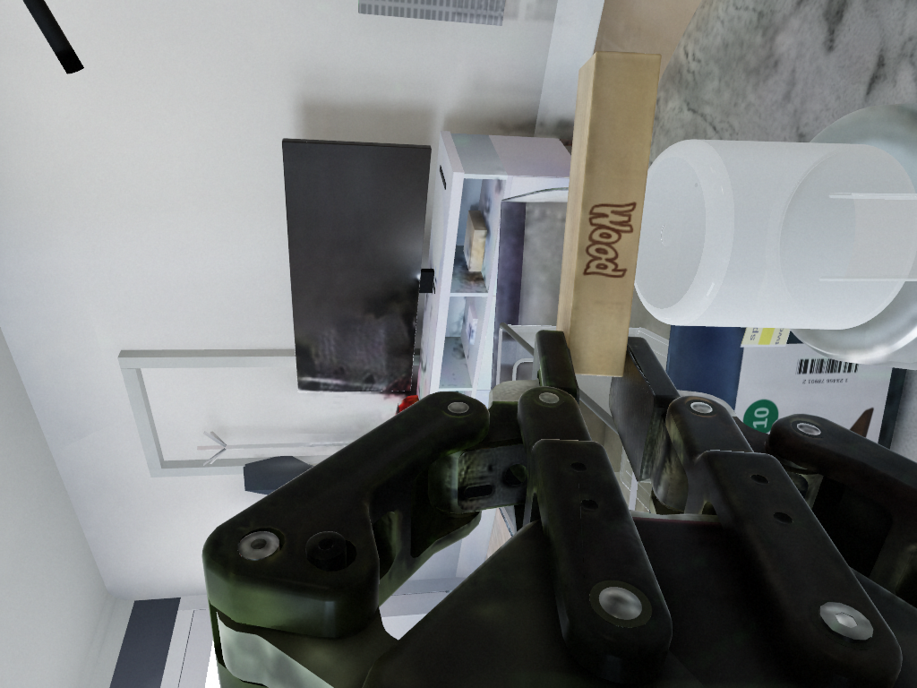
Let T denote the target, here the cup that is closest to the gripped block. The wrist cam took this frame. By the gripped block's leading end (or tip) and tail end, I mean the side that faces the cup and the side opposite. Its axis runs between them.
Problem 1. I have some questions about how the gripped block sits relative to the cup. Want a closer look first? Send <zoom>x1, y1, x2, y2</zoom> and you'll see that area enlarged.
<zoom>370, 0, 910, 540</zoom>
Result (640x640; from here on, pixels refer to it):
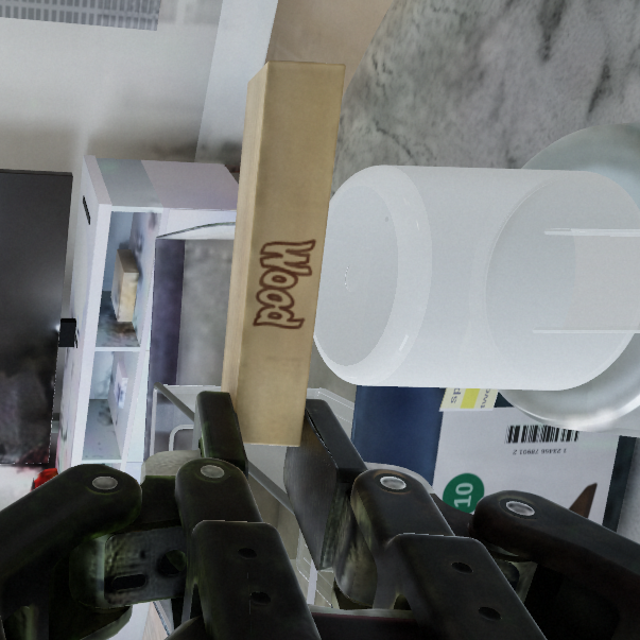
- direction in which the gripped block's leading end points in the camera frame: [1.00, 0.05, -0.02]
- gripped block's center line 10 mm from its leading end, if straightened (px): (263, 262)
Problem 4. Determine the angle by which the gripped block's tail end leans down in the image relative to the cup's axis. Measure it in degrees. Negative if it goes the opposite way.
-1
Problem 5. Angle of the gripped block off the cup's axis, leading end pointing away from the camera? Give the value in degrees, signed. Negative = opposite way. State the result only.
-11
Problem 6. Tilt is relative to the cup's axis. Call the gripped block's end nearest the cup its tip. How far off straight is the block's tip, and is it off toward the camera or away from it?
11°, toward the camera
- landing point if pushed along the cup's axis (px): (333, 264)
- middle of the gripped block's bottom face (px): (307, 263)
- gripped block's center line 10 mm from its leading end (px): (260, 261)
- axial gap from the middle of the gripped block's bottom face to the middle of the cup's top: 5.8 mm
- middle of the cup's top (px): (348, 277)
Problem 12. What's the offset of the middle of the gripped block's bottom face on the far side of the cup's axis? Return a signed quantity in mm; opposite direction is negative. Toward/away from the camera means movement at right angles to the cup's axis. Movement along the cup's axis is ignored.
7.0
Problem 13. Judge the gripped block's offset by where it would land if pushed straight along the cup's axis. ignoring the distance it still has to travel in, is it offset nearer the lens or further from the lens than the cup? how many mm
further from the lens, 7.0 mm
